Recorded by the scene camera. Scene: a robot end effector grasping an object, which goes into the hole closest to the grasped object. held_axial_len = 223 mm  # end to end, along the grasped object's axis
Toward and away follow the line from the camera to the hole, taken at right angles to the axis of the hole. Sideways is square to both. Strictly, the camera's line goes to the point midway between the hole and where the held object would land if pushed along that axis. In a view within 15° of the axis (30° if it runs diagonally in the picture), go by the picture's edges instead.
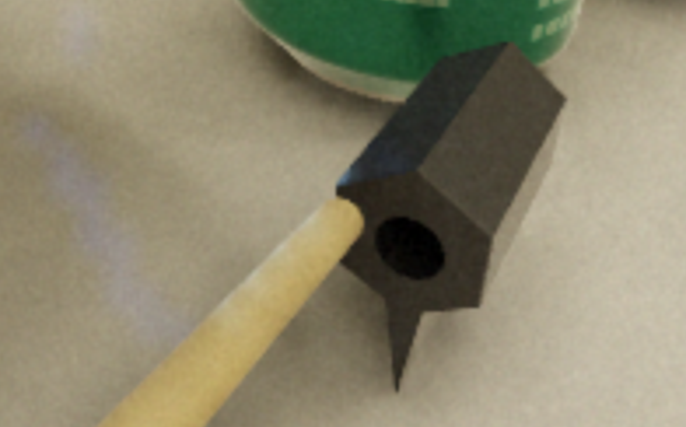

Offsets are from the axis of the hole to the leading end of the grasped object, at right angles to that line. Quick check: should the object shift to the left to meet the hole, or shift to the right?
It should shift to the right.
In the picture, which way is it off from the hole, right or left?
left
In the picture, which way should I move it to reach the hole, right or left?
right
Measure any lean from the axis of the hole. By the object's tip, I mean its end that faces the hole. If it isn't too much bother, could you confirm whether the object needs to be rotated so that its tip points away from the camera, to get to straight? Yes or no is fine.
No
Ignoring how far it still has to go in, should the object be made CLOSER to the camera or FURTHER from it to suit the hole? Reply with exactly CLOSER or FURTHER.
FURTHER
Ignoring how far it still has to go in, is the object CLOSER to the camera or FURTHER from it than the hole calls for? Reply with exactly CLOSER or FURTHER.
CLOSER
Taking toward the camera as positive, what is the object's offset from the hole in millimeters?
1.0 mm
